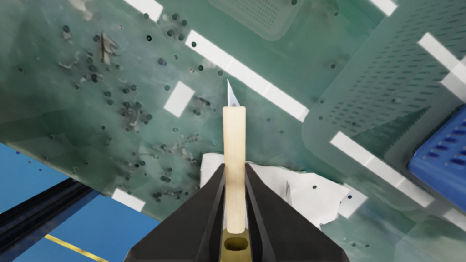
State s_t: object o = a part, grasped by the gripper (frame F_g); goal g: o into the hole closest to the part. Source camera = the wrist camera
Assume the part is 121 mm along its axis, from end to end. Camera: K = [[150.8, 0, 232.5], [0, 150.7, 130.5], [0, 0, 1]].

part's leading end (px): [235, 230]
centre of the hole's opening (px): [236, 243]
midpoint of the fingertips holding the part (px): [234, 169]
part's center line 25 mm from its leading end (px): [235, 205]
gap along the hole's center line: 12 mm
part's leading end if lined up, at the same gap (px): [235, 232]
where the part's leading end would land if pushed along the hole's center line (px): [236, 241]
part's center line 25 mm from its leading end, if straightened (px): [235, 205]
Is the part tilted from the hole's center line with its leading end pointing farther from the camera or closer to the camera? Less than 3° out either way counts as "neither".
neither
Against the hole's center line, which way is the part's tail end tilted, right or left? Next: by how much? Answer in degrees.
0°
